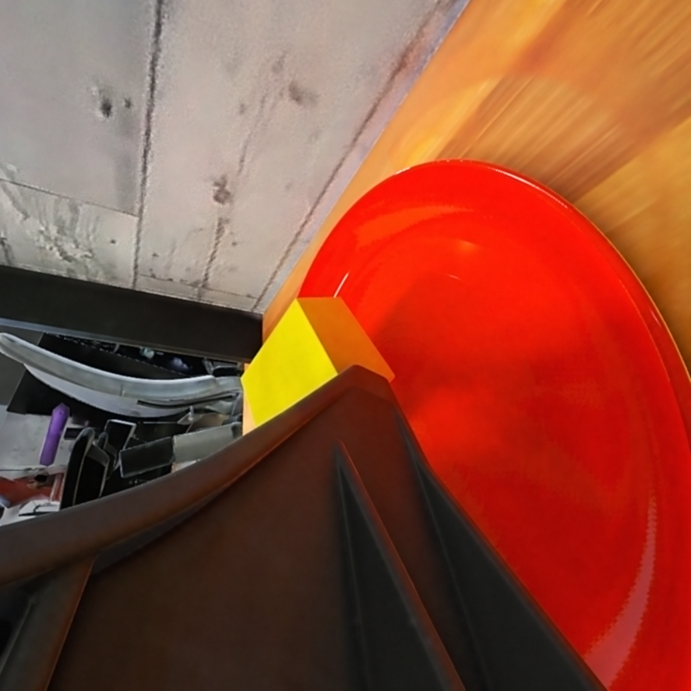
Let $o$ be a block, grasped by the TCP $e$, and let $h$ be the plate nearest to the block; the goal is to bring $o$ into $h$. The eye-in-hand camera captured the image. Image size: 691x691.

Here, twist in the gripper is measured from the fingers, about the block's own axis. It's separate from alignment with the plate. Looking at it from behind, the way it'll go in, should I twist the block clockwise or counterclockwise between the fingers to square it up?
clockwise
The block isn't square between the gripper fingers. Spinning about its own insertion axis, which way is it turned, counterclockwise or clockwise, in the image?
counterclockwise
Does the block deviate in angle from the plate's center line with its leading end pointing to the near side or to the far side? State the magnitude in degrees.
Far side, 15 deg
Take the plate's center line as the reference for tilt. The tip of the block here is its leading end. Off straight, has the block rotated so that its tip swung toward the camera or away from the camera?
Away from the camera
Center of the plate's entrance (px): [356, 413]
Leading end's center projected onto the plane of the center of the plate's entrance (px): [358, 374]
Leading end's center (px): [333, 371]
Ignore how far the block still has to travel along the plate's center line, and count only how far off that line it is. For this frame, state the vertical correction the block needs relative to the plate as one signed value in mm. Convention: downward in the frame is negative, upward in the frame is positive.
-14.3 mm
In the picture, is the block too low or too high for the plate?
It's too high in the picture.
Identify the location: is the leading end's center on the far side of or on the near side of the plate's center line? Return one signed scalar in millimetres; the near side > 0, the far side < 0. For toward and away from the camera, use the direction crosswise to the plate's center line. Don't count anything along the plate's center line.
-0.4
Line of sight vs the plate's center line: 58 deg
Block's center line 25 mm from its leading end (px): [278, 364]
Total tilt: 15 deg
